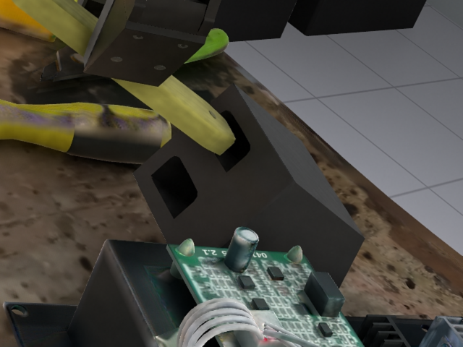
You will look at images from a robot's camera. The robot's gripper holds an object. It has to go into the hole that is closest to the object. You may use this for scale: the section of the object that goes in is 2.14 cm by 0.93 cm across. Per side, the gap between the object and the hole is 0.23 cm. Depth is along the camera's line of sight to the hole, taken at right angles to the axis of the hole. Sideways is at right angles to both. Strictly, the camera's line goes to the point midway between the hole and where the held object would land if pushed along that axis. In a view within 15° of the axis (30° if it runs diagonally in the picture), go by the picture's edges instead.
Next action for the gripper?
It's lined up and straight, so slide it straight in.

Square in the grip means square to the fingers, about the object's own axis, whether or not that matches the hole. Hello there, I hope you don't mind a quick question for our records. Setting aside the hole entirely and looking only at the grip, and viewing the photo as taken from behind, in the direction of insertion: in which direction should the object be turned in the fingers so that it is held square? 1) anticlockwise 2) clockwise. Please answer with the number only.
2

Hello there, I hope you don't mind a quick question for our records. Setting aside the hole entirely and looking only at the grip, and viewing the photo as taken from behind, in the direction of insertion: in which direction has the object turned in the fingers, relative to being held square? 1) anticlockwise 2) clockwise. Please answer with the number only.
1

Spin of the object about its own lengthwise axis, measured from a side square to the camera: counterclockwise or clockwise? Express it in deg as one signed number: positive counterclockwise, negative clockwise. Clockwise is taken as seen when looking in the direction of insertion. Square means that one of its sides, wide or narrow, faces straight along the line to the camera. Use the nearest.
-17

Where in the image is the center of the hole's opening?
[226, 139]

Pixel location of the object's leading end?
[224, 138]

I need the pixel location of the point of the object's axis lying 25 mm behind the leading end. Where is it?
[182, 106]

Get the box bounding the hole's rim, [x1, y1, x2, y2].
[202, 111, 250, 172]

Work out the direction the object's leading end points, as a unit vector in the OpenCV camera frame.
[0.60, 0.43, 0.67]

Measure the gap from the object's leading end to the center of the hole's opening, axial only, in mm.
1

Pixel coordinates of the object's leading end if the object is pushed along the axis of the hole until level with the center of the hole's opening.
[226, 140]
